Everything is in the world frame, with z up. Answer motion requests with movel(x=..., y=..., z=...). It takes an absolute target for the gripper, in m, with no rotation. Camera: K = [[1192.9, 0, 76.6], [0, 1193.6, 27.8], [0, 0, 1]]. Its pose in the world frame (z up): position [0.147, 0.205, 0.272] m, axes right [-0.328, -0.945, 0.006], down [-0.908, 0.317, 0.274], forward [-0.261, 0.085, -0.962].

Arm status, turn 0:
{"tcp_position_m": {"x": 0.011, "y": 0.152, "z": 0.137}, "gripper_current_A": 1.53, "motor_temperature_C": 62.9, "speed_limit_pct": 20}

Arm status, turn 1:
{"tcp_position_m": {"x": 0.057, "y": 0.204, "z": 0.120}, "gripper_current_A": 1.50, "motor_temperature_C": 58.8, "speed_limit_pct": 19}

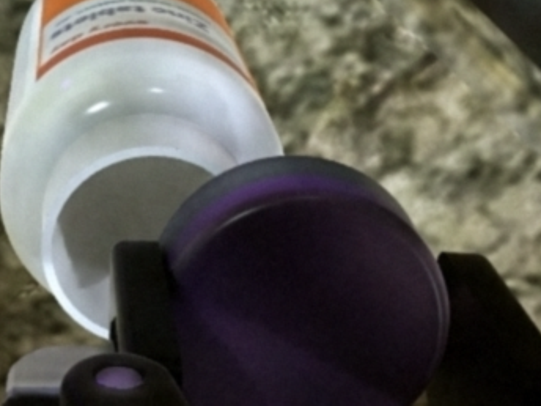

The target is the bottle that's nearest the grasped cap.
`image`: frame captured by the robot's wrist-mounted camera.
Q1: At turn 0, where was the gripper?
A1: {"x": 0.011, "y": 0.152, "z": 0.137}
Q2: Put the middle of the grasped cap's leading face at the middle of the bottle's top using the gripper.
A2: movel(x=0.062, y=0.222, z=0.106)
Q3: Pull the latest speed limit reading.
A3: 19%
